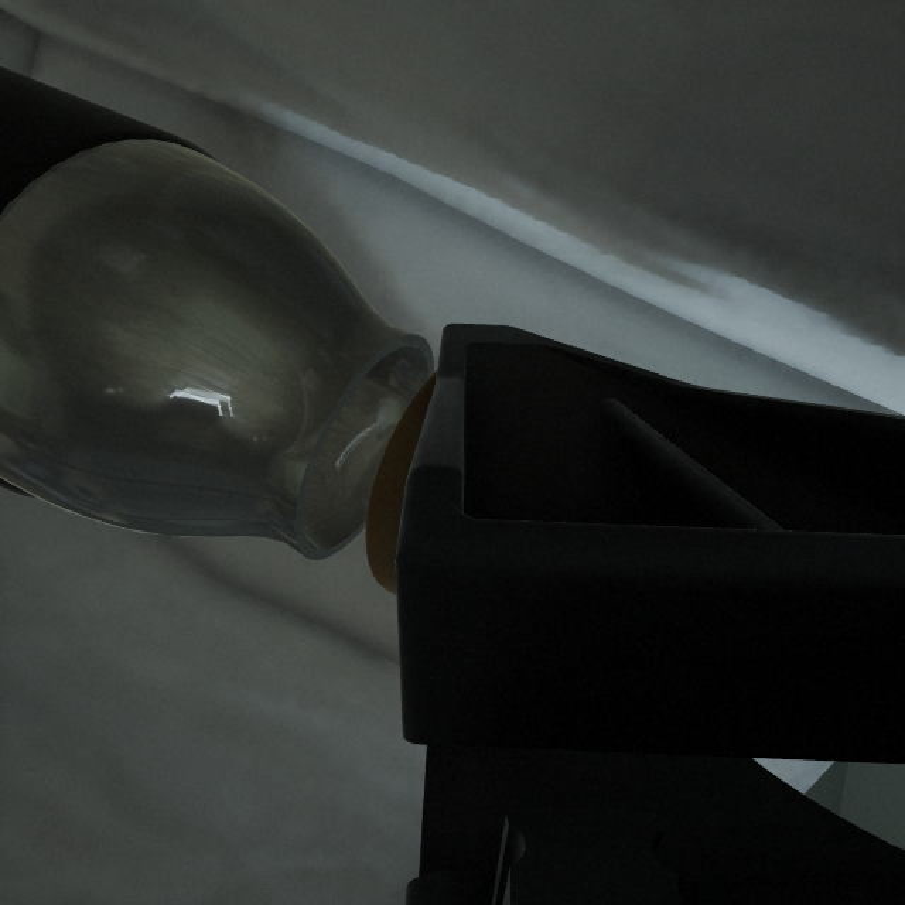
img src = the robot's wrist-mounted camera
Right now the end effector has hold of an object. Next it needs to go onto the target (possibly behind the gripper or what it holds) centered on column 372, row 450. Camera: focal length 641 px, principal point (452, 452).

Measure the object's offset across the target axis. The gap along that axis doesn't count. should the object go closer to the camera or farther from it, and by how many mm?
closer to the camera, 19 mm
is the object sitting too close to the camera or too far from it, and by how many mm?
too far from the camera, 19 mm
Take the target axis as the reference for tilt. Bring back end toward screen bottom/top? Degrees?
Toward screen bottom, 2°
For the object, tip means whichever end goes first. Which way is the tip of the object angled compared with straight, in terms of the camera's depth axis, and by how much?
Away from the camera, 12°
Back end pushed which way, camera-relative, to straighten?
Away from the camera.
